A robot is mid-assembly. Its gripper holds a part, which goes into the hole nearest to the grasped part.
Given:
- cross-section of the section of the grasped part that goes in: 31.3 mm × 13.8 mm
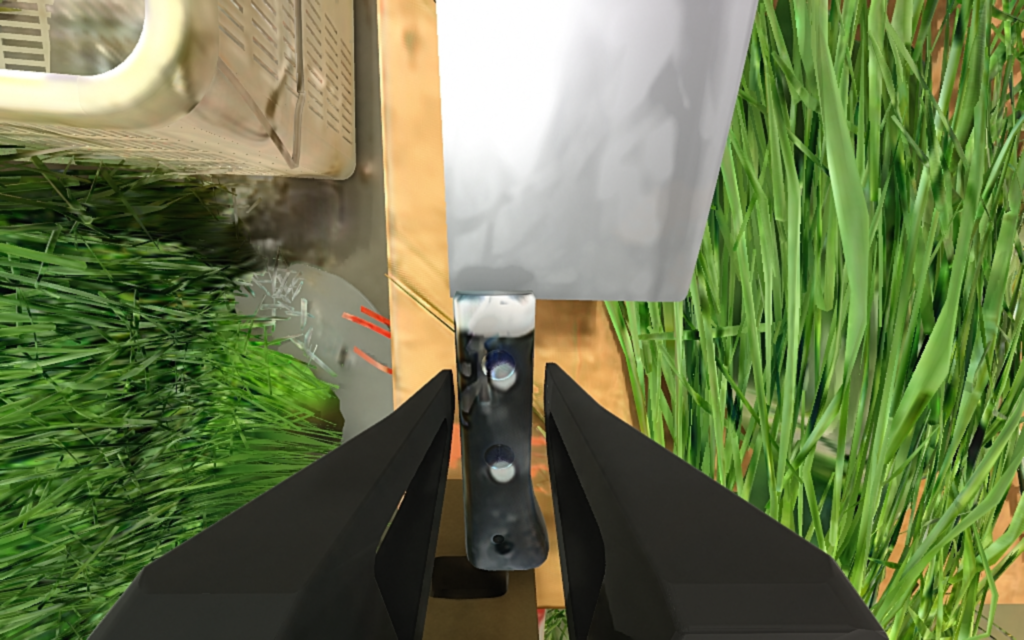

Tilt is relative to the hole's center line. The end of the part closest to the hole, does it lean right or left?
It leans left.

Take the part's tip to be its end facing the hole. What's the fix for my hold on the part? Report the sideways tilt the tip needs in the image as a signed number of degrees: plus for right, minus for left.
4°

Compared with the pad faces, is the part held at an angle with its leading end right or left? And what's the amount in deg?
left, 5°

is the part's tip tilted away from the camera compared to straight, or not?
no

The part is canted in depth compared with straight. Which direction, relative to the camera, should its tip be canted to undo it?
Away from the camera

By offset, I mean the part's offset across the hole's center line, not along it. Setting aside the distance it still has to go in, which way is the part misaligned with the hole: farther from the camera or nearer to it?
Nearer

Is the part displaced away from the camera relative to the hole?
No

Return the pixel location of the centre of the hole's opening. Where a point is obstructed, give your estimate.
(467, 576)

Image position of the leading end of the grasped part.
(501, 560)

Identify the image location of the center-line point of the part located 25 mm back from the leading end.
(507, 509)

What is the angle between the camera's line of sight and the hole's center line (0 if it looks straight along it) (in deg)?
23°

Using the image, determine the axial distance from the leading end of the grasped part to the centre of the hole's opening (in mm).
15.1 mm

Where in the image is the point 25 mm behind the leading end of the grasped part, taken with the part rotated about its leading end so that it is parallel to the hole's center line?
(503, 523)

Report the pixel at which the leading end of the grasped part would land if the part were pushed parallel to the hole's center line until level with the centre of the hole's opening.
(500, 580)
